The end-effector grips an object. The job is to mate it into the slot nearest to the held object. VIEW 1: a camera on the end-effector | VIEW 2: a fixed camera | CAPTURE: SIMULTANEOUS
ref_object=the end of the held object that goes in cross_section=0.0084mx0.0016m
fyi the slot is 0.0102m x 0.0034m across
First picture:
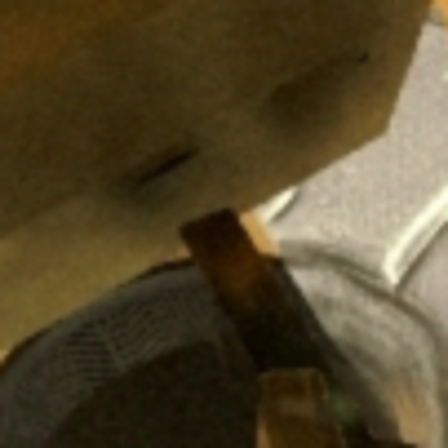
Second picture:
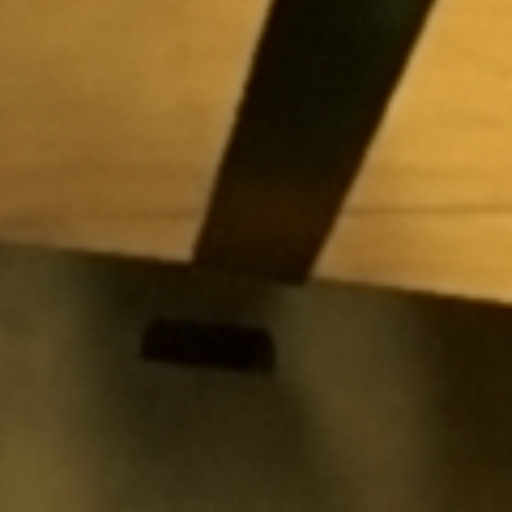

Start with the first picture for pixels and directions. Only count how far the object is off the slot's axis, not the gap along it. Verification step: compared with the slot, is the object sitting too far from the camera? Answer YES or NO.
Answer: NO
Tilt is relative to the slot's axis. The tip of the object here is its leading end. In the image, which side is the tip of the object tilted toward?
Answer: Right
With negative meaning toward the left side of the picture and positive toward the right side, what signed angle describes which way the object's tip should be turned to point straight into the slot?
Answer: -2°
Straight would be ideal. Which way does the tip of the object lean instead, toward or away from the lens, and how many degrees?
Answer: Away from the lens, 12°
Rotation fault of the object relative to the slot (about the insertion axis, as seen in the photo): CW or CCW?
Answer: CW
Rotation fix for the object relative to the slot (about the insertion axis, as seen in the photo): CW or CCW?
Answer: CCW
